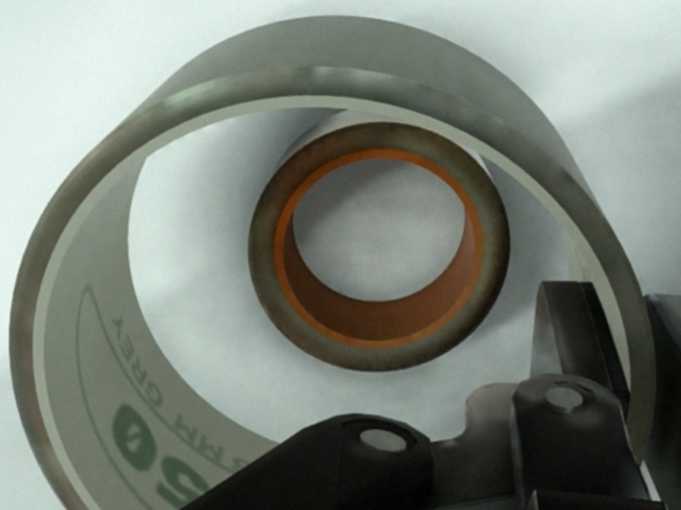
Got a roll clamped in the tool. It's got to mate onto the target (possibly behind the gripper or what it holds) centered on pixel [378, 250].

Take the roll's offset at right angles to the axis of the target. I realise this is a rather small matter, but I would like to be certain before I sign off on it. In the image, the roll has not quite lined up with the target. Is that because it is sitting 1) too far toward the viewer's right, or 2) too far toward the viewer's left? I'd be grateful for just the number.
2
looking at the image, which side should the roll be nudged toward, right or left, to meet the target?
right
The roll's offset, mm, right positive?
-5.4 mm
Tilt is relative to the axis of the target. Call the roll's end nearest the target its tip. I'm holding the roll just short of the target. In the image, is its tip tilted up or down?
Up
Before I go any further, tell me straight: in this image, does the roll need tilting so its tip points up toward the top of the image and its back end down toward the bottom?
No
